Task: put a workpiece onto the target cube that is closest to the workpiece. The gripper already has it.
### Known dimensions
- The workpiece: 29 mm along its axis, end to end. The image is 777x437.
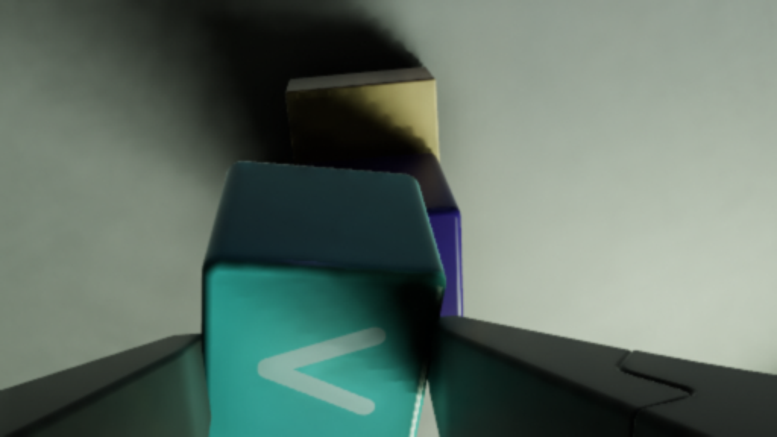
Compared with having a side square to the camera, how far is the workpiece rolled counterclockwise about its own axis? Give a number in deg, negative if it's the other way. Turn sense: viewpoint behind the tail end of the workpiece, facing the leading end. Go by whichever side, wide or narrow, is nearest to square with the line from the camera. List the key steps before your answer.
Across its leading end, its midline runs from (225, 240) to (406, 252)
Square to the camera, that would run from (225, 247) to (407, 245)
So it's rolled about 5° clockwise
Answer: -5
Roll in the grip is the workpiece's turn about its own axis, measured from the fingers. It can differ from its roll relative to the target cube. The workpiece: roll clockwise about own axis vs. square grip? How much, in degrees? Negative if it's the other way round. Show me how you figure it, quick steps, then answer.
Across its leading end, its midline runs from (225, 240) to (406, 252)
Square in the fingers, that would run from (226, 251) to (407, 241)
So it's rolled about 8° clockwise
Answer: +8
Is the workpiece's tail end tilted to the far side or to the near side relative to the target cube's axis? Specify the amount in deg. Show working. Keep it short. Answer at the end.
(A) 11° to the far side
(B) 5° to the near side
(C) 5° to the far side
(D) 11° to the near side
If it were straight, the workpiece would be seen about 26° from end-on
It's seen about 31° from end-on
Its tail end leans 31 - 26 = 5° to the far side, so its leading end points to the near side
Answer: C
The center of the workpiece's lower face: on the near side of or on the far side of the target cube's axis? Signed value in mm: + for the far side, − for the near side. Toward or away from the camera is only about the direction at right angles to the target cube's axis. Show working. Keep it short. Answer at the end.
Leading end at (317, 246), target cube at (378, 293)
Gap along the axis ≈ 1.9 mm
Pushed straight on, it lands at (317, 241)
Its miss has a component of 55.6 px to the near side
Scale that way ≈ 5.3 px/mm
Offset = 55.6 / 5.3 = 10.5 mm
Answer: -10.5
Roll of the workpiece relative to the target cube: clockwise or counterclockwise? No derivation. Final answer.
Clockwise
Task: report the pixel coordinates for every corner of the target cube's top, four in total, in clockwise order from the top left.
(281, 223), (462, 207), (465, 356), (302, 372)
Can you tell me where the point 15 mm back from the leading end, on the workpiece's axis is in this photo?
(318, 299)
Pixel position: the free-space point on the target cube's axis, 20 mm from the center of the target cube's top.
(387, 362)
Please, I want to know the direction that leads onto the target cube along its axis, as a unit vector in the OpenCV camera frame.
[-0.08, -0.41, 0.91]
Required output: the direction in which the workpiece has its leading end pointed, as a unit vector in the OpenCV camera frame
[-0.09, -0.47, 0.88]
